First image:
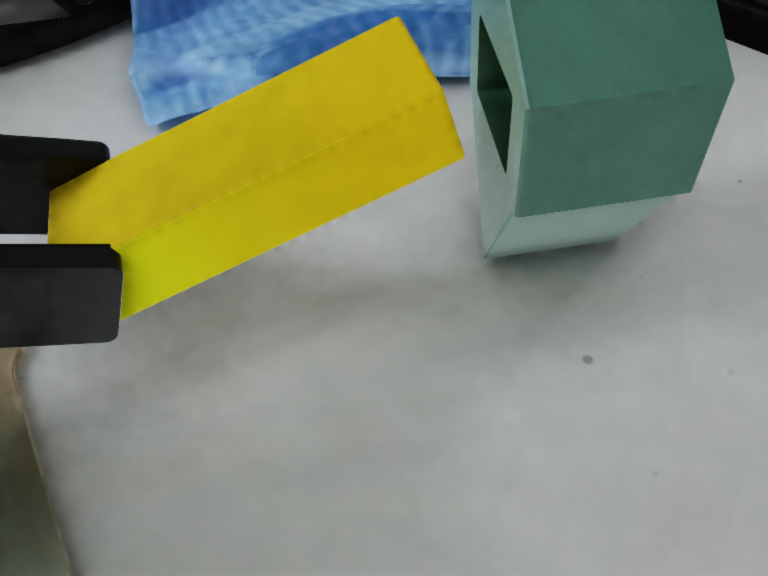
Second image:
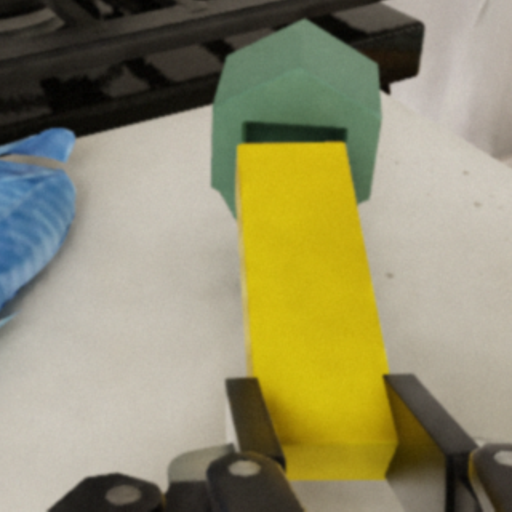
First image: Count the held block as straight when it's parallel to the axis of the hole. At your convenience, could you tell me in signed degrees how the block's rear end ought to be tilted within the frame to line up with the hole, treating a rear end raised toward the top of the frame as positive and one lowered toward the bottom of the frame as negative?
+17°
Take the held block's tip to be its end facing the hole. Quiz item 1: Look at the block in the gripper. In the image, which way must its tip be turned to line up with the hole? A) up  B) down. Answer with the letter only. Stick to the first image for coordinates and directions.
B
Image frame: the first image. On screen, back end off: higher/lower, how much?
Lower, 17°
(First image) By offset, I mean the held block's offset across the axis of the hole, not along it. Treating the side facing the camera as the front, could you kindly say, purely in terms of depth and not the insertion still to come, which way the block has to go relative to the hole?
Toward the back
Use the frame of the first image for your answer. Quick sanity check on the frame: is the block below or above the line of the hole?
Above
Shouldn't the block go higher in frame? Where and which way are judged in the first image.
No
